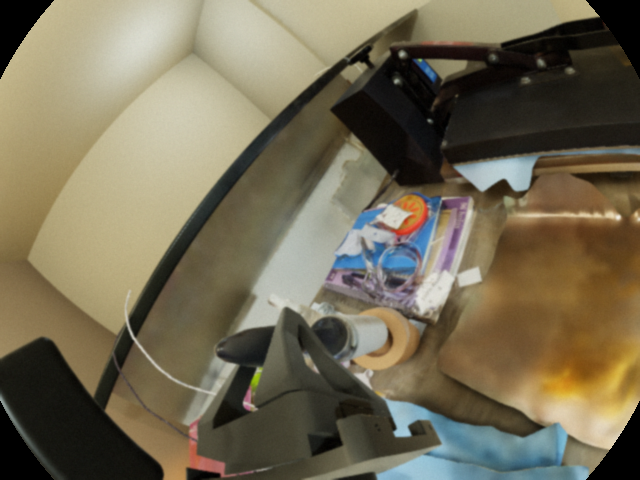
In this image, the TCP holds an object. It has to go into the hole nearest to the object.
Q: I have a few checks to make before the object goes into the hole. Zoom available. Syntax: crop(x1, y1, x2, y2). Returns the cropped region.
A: crop(300, 290, 410, 400)
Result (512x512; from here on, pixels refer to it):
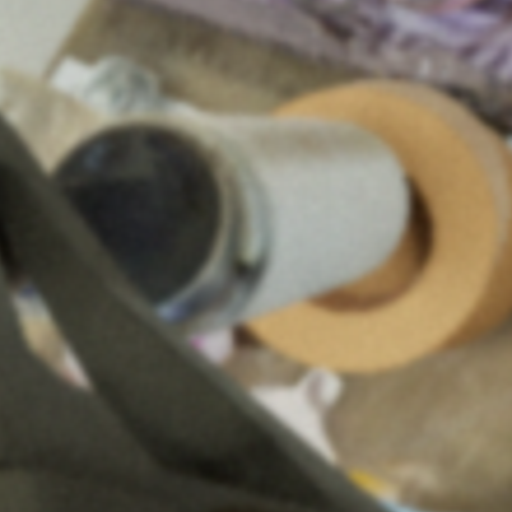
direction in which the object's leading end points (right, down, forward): [0.48, 0.29, 0.83]
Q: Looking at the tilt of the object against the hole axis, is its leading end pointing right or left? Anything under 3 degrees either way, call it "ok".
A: right
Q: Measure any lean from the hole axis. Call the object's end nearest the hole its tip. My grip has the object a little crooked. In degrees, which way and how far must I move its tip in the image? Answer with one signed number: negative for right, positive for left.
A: 4°
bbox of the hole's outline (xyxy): [267, 152, 432, 313]
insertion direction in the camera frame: [0.42, 0.20, 0.88]
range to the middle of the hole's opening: 29.4 cm
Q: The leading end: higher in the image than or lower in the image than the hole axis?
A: higher
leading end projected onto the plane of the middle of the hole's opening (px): (334, 197)
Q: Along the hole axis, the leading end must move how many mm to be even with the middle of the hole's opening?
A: Unclear at this size: probably 0 to 21 mm. A closer look would settle it.
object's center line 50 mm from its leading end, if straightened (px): (270, 239)
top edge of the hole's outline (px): (349, 150)
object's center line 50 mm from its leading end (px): (255, 214)
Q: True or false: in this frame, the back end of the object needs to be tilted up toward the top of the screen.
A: False
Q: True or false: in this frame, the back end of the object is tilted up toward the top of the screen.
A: True
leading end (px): (327, 202)
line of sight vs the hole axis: 16 degrees
